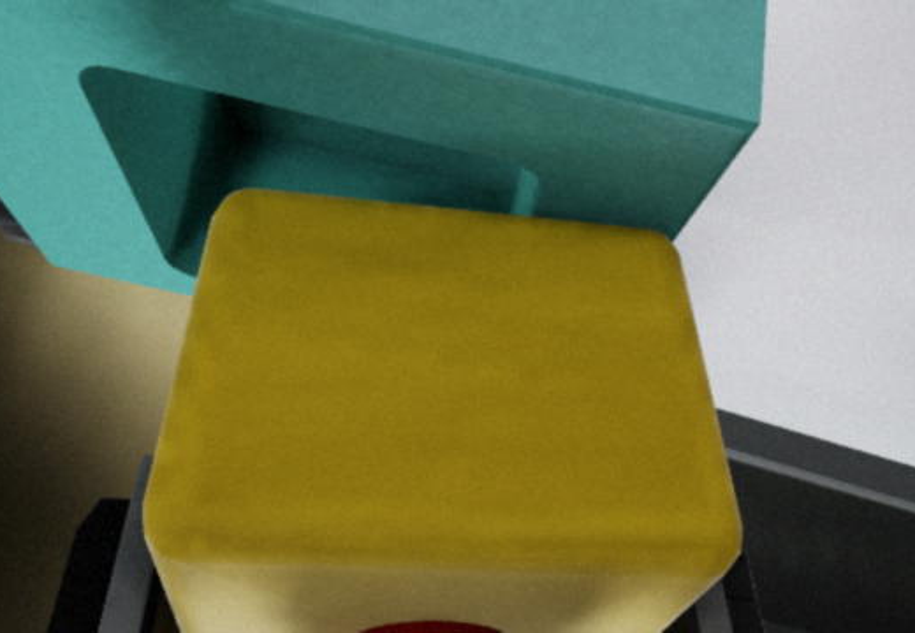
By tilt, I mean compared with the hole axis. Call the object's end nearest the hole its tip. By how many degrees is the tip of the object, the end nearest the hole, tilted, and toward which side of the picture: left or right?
8° to the left

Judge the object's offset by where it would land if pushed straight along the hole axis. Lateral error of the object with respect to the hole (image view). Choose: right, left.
Right

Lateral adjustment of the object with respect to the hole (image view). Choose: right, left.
Left

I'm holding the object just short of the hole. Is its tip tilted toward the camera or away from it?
Away from the camera.
